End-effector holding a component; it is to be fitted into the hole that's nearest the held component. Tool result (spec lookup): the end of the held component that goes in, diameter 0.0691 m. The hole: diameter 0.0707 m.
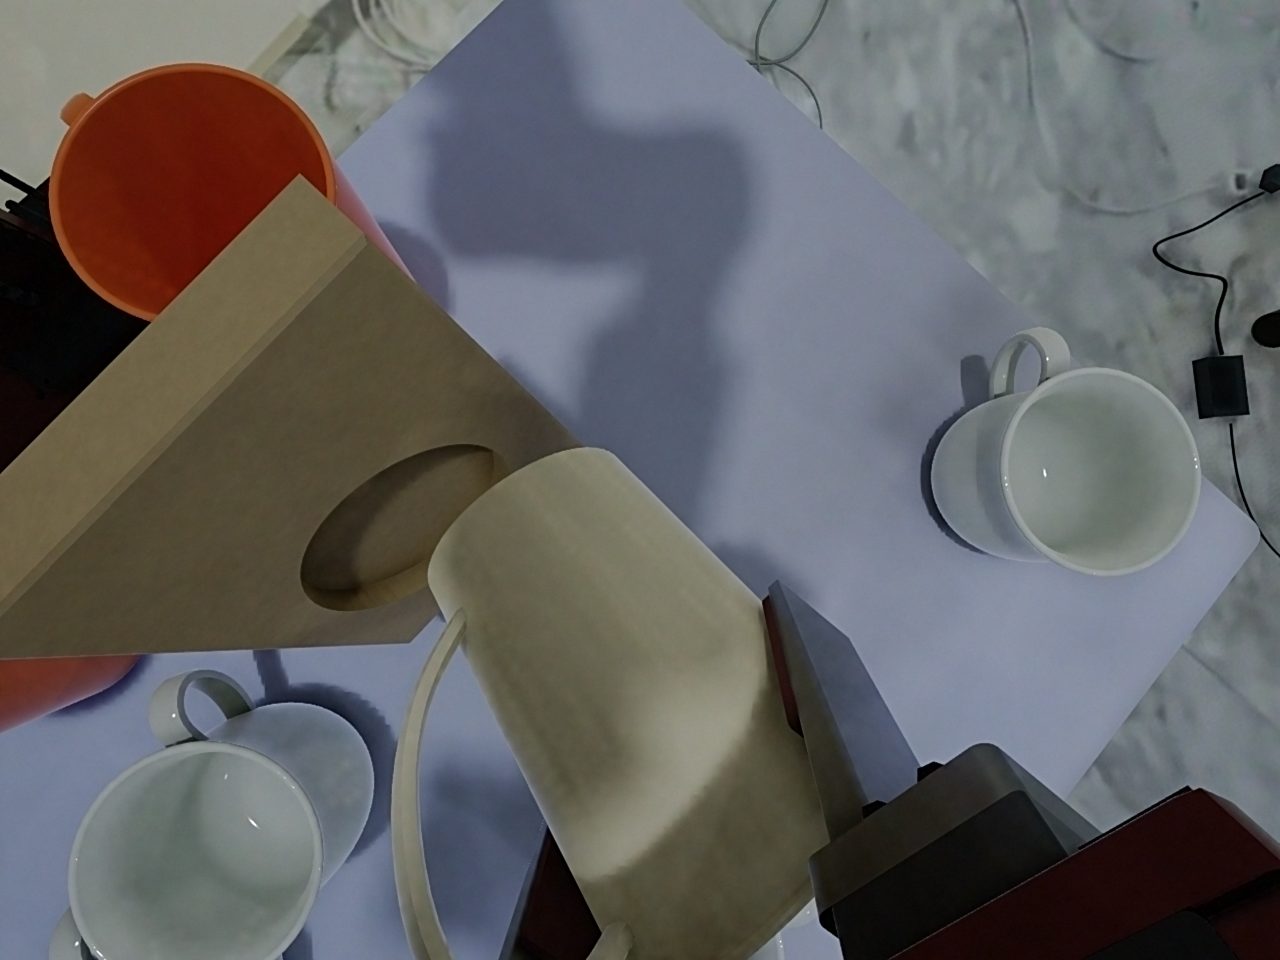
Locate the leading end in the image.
(533,527)

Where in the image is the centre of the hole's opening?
(419,530)

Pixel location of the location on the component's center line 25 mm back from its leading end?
(578,589)

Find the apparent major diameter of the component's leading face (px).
227 px

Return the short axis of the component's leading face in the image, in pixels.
98 px

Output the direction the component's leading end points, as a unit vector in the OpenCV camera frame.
[-0.61, -0.69, 0.38]

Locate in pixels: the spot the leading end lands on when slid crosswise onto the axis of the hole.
(468,591)

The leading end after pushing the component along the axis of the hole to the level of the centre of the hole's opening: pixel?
(481,471)

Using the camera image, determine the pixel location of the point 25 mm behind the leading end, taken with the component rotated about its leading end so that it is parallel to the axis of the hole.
(585,583)

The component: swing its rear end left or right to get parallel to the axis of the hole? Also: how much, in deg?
Right, 6°

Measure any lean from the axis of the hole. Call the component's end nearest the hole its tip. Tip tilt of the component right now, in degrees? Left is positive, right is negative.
-6°

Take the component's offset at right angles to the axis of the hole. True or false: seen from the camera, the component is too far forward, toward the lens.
True

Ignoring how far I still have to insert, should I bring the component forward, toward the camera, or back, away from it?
I should bring it back.

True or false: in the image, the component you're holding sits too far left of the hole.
False

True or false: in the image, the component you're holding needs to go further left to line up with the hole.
True

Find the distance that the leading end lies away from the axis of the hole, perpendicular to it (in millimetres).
27.2 mm
